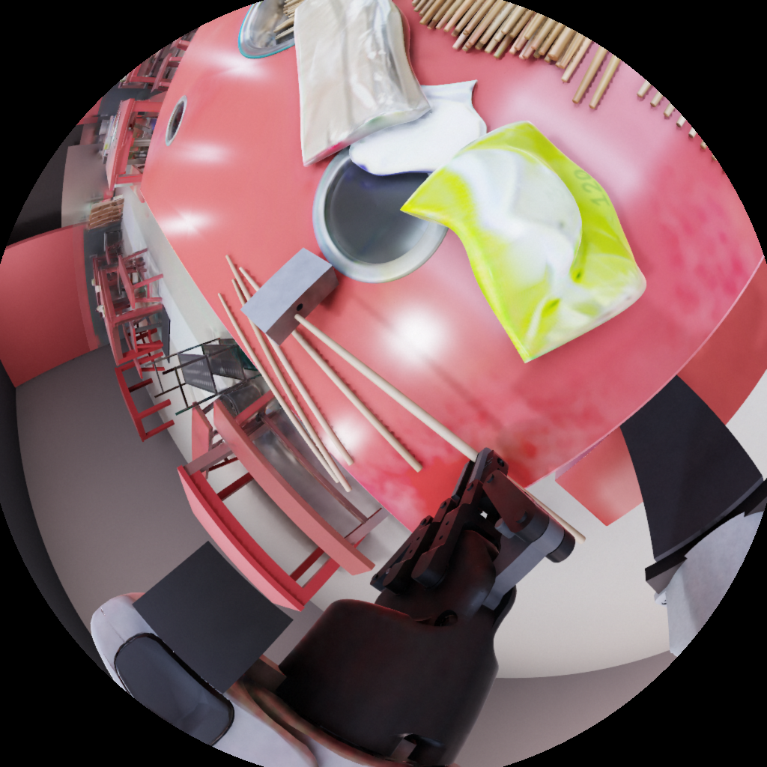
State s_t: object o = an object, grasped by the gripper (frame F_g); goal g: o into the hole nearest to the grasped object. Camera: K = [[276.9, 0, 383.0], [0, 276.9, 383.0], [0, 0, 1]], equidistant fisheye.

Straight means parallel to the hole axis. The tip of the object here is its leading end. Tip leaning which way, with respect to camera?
Toward the camera.
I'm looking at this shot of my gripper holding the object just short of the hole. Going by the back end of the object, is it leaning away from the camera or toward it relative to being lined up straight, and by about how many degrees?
Away from the camera, 5.8°
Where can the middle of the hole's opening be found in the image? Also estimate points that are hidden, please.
(299, 307)
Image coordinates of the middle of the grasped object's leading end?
(296, 315)
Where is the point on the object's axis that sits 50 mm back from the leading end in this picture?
(345, 354)
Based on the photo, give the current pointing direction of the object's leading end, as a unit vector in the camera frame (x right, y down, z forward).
[-0.78, -0.61, 0.12]
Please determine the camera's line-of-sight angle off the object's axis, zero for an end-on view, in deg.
60.3°
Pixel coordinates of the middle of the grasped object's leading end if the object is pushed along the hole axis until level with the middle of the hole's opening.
(294, 314)
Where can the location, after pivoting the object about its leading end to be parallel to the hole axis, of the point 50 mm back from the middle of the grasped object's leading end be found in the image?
(342, 353)
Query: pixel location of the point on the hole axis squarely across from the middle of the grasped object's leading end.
(301, 308)
